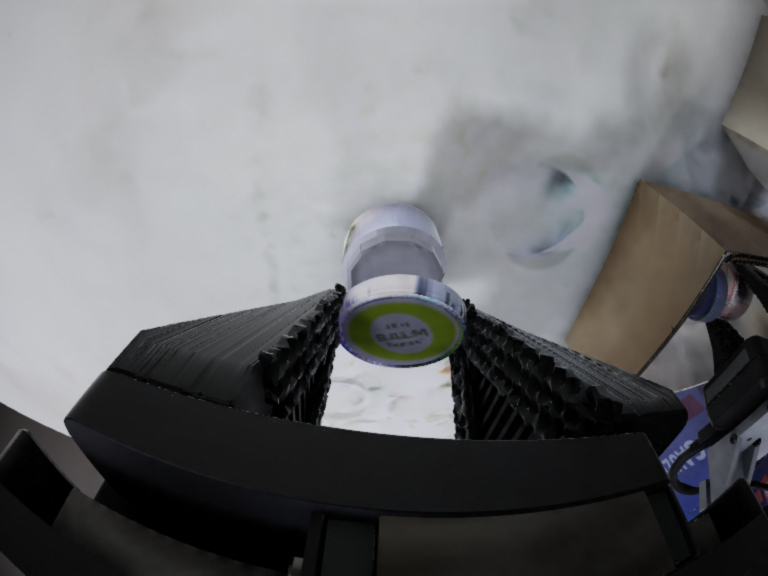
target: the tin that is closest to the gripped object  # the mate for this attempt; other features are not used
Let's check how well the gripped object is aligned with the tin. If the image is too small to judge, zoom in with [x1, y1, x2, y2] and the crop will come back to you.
[270, 200, 490, 420]
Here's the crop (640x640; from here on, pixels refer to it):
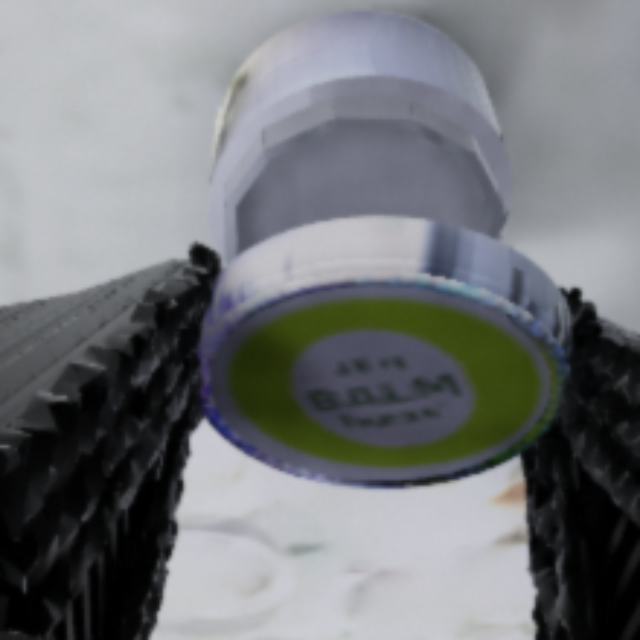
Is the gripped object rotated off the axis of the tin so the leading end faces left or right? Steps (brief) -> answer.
Leading end at (381, 348)
10 mm back along its center line: (376, 424)
If it were straight, that would be at (389, 418)
The difference has a component of 13.1 px left
At about 9.75 px/mm, that's 13.1 / 9.75 = 1.3 mm
Its rear end leans asin(1.3 / 10) = 7° that way, so its leading end points right
Answer: right
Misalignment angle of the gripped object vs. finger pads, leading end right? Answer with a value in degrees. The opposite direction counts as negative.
0
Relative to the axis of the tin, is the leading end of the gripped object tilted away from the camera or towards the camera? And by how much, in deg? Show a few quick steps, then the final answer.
Leading end at (381, 348)
10 mm back along its center line: (376, 424)
If it were straight, that would be at (389, 418)
The difference has a component of 6.1 px away from the camera
At about 6.13 px/mm, that's 6.1 / 6.13 = 1.0 mm
Its rear end leans asin(1.0 / 10) = 6° that way, so its leading end points towards the camera
Answer: towards, 6 deg
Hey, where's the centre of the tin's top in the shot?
(364, 236)
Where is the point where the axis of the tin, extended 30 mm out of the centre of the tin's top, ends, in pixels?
(383, 423)
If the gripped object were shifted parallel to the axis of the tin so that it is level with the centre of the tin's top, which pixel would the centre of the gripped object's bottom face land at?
(369, 234)
